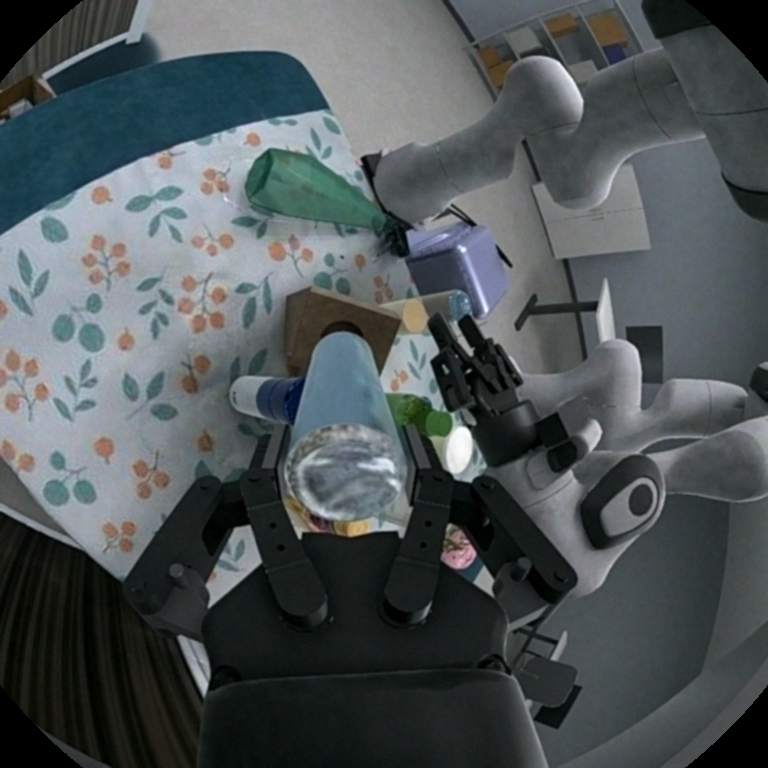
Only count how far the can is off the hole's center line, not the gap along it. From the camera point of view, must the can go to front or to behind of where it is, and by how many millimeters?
To behind, 20.5 mm
